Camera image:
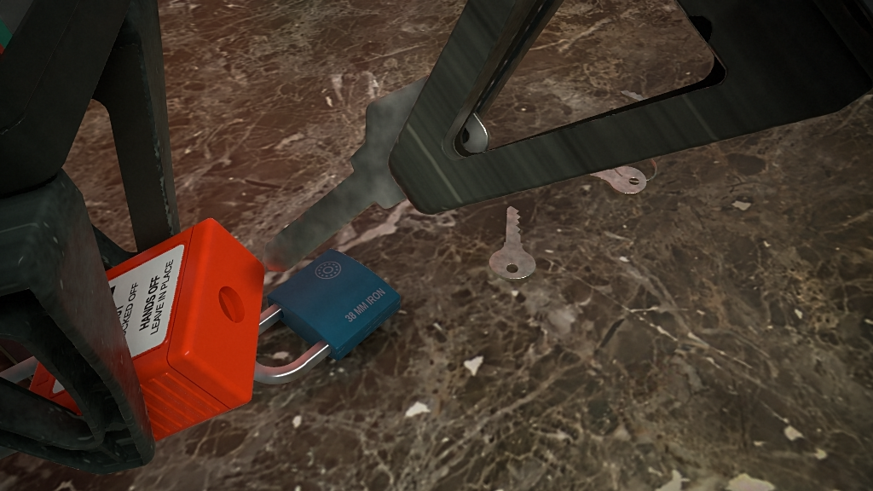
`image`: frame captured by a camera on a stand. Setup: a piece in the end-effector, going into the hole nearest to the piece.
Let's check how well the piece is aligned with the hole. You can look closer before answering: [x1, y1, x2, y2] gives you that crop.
[130, 100, 390, 360]
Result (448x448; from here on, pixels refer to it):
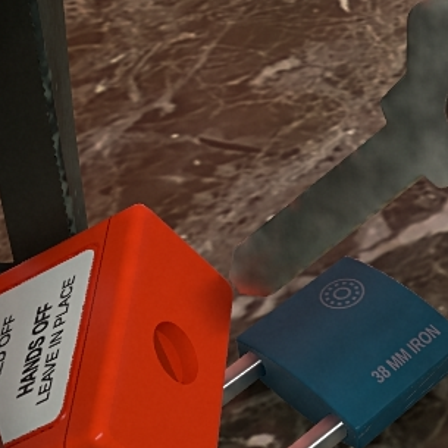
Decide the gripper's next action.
Tilt the piece's rear end 11° down in the image and 3° away from the camera, pivoting on its leading end. Move the piece 0.4 cm down in the image and 0.4 cm toward the camera. Then slide it straight in.
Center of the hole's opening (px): (176, 352)
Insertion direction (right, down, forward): [-0.87, 0.40, 0.30]
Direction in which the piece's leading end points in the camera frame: [-0.75, 0.56, 0.35]
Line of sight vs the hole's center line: 58°
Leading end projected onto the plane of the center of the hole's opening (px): (174, 314)
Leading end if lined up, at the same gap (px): (240, 322)
